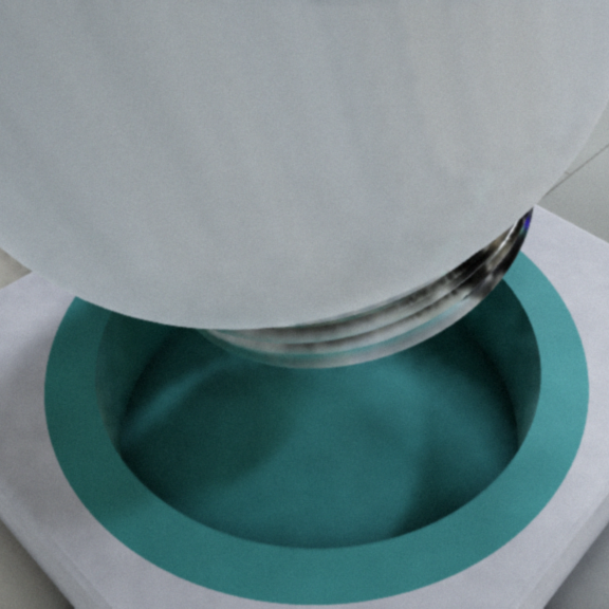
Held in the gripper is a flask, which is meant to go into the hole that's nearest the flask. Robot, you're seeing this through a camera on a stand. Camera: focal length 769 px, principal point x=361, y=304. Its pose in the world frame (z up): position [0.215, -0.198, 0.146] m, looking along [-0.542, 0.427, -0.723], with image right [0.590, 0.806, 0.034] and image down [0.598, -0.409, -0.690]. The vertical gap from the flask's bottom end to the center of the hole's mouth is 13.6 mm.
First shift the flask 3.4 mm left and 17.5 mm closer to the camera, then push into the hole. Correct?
Not yet. Tilt the flask's upper end 15 deg right and 7 deg farther from the camera, pivoting on its bottom. Then make that move, and push it straight in.
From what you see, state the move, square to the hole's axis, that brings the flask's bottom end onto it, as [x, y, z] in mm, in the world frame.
[12.4, -12.9, 0.0]
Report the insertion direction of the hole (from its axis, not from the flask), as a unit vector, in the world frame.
[0.00, 0.00, -1.00]
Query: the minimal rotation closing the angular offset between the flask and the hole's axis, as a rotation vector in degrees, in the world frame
[-16, 3, 0]
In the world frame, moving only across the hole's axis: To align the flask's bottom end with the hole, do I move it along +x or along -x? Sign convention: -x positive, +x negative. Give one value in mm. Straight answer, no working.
-12.4
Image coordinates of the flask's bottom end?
x=343, y=211
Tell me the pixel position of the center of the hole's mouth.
x=321, y=342
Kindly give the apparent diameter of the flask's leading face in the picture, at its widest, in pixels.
378 px
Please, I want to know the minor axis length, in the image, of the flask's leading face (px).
269 px
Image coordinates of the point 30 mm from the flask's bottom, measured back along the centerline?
x=290, y=64
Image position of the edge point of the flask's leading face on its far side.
x=337, y=93
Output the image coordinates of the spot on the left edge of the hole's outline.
x=100, y=341
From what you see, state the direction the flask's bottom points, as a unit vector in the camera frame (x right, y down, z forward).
[0.22, 0.58, 0.78]
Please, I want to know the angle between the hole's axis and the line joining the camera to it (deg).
41 deg
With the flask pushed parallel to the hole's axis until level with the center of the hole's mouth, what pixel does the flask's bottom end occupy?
x=341, y=269
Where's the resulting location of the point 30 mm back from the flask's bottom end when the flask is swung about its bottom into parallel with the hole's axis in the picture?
x=346, y=45
